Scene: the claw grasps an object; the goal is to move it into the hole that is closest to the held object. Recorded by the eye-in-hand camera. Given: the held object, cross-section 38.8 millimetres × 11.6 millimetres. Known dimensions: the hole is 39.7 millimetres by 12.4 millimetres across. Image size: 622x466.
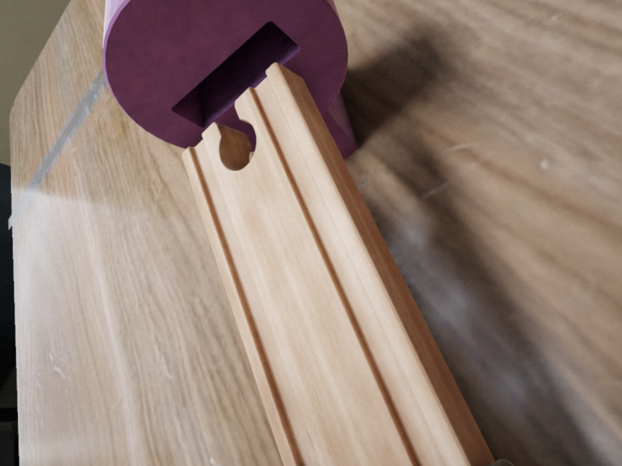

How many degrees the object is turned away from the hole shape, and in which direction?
2° counterclockwise

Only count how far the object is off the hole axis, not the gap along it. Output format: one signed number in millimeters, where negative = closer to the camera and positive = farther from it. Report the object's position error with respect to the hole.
3.3

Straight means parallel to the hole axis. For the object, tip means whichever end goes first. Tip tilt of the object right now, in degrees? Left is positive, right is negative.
+11°

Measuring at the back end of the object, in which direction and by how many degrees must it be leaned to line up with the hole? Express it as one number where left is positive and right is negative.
+11°

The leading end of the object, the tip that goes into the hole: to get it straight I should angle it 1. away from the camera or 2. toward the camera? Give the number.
1

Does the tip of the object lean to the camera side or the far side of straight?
It leans to the camera side, by 5°.
